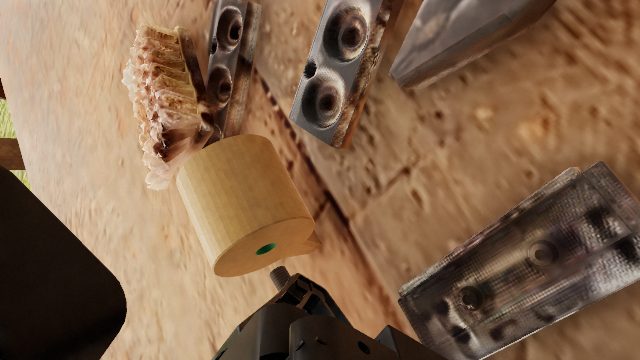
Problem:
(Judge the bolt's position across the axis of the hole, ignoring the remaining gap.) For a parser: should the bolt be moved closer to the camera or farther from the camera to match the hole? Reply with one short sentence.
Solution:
It should be moved closer to the camera.
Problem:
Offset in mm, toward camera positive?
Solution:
-3.4 mm
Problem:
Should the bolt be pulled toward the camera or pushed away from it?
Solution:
pulled
